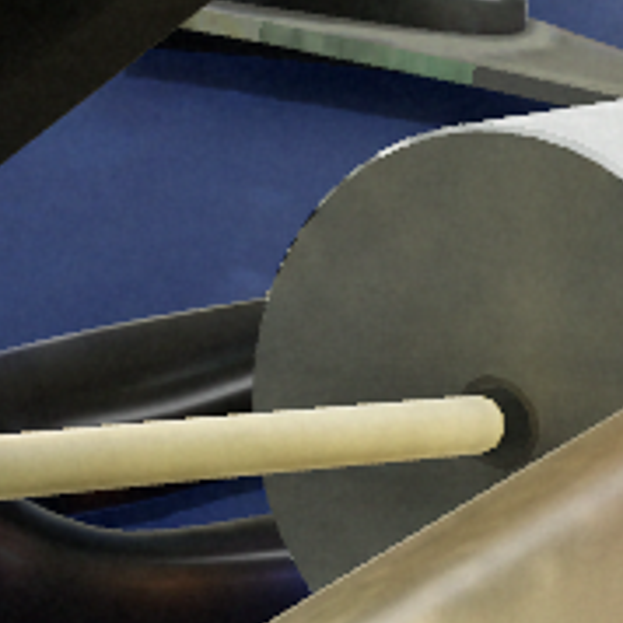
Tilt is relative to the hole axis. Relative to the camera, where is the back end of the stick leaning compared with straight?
Toward the camera
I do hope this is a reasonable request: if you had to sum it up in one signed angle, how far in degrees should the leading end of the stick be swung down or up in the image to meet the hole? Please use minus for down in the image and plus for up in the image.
+3°
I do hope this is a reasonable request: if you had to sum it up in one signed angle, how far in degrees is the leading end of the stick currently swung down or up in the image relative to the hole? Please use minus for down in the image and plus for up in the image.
-3°
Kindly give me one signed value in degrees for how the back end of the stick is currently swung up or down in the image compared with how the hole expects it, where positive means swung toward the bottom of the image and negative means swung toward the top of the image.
-3°
